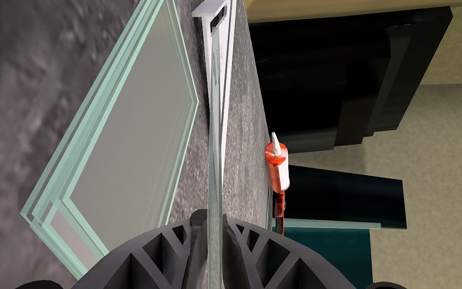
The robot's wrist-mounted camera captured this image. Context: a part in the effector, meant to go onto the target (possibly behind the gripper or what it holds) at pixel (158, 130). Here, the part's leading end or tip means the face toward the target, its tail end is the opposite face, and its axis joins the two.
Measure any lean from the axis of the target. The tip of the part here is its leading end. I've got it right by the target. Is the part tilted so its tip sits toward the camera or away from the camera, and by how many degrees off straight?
Tip toward the camera, 12.3°
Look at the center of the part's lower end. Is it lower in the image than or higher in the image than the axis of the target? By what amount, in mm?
19.1 mm lower
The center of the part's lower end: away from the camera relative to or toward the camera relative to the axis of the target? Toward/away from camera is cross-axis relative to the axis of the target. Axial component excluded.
toward
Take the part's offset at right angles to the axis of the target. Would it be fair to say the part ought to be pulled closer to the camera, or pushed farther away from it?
pushed
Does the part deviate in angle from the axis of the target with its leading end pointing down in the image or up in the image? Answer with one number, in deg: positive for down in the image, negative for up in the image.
-0.1
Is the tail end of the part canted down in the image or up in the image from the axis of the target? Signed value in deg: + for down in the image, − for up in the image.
0.1
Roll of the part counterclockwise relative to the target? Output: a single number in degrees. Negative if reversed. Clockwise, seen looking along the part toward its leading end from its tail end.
-12.5
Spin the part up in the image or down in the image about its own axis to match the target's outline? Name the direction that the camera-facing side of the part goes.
down
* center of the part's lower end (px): (211, 168)
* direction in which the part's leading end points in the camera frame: [-1.00, 0.00, -0.04]
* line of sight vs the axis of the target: 69.2°
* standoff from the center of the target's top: 29.2 mm
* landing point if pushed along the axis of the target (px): (154, 167)
